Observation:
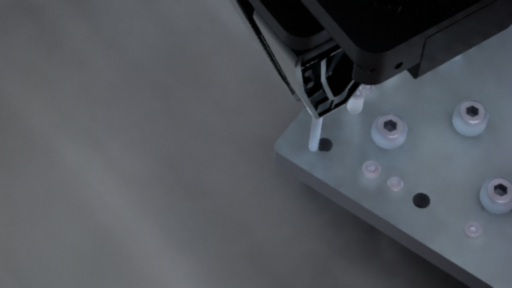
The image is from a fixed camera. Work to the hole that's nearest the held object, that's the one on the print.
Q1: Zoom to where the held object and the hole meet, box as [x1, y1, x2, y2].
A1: [270, 100, 370, 200]
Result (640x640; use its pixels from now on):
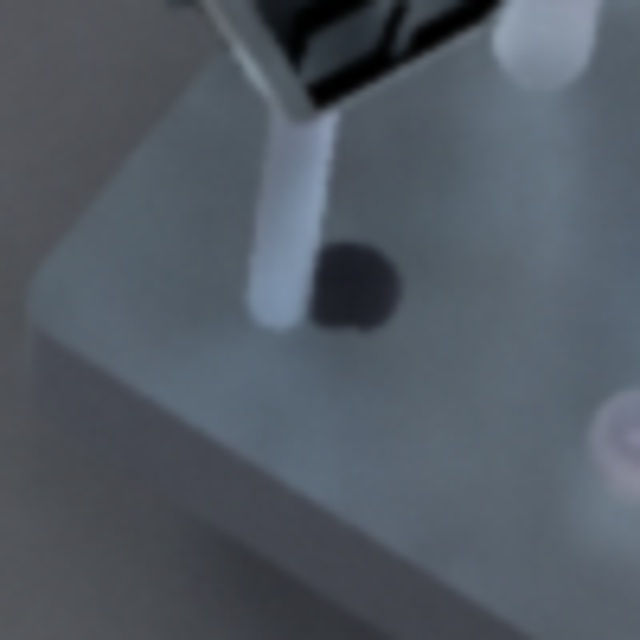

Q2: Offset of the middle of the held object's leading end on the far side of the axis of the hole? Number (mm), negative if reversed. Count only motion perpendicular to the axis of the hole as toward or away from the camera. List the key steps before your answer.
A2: Lower end at (277, 307), hole at (347, 287)
Gap along the axis ≈ 2.3 mm
Pushed straight in, it lands at (275, 328)
Its miss has a component of 48.7 px nearer to the camera
Scale that way ≈ 15.38 px/mm
Offset = 48.7 / 15.38 = 3.2 mm
Answer: -3.2

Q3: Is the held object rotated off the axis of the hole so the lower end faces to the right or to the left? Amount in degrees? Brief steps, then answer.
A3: Lower end at (277, 307)
10 mm back along its center line: (290, 210)
If it were straight, that would be at (287, 210)
The difference has a component of 2.9 px to the right
At about 18.6 px/mm, that's 2.9 / 18.6 = 0.2 mm
Its tail end leans asin(0.2 / 10) = 1° that way, so its lower end points to the left
Answer: 1 deg left
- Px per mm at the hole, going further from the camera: 15.3
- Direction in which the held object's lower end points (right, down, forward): [-0.03, 0.52, 0.85]
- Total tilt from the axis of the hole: 1 deg
